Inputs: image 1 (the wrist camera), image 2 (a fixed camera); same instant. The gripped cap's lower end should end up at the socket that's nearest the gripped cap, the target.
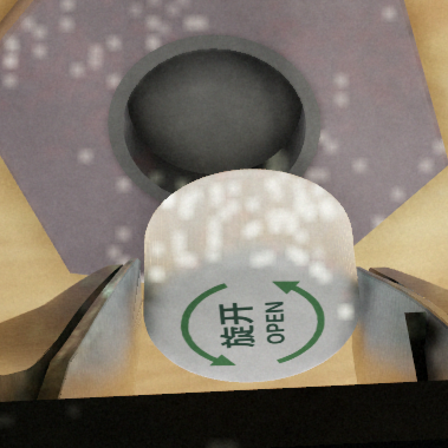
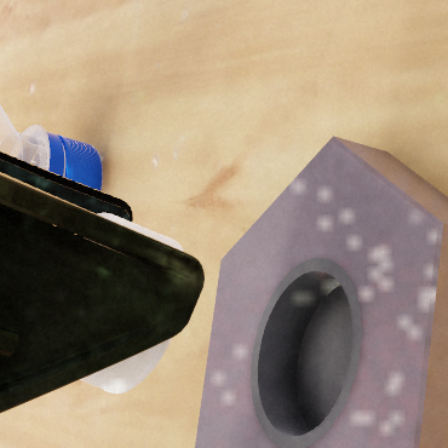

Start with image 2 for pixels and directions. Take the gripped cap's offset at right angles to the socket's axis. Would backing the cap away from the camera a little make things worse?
Yes
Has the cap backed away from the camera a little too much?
Yes
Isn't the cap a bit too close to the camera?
No
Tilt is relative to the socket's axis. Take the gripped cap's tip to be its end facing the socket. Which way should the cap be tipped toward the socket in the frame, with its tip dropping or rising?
rising
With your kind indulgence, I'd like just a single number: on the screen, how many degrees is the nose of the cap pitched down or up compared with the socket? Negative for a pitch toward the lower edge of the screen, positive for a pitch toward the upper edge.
-9°
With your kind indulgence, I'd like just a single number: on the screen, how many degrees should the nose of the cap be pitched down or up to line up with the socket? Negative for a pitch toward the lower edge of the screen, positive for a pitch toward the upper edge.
+9°
